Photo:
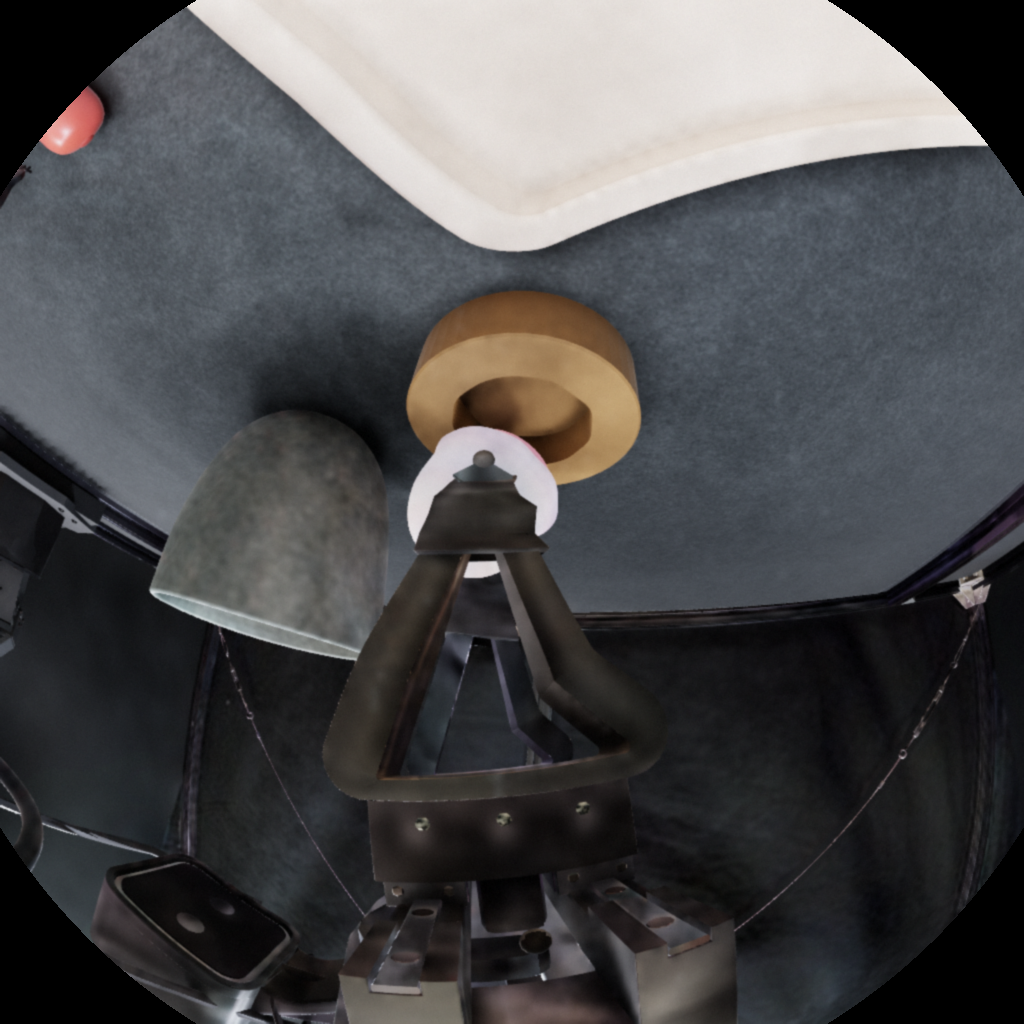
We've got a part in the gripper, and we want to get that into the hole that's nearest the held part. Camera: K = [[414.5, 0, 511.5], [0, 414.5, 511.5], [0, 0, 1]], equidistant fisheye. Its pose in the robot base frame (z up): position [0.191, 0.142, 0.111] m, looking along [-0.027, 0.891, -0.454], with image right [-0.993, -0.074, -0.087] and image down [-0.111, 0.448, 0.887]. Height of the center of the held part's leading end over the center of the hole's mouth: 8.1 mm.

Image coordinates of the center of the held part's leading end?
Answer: [509, 464]
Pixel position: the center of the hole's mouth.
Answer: [522, 427]
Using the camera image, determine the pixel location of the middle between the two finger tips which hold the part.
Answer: [480, 518]
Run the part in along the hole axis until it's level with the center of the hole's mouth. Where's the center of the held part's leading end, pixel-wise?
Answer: [511, 446]
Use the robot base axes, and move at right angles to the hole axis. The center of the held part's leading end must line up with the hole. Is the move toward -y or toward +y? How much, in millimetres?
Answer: 12.0 mm -y
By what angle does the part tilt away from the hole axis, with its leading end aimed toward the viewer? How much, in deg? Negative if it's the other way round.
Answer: -8
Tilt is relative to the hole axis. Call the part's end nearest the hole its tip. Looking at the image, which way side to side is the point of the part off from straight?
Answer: Right
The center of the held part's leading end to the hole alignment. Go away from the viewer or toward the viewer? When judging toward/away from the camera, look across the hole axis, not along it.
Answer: Toward
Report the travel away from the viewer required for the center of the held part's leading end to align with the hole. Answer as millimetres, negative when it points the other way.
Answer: -11.9
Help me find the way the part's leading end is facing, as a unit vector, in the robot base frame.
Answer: [-0.40, 0.11, -0.91]
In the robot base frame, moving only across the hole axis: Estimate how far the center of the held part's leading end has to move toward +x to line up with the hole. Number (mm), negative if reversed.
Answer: -2.9
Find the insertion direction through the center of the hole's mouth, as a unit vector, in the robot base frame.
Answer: [0.00, 0.00, -1.00]
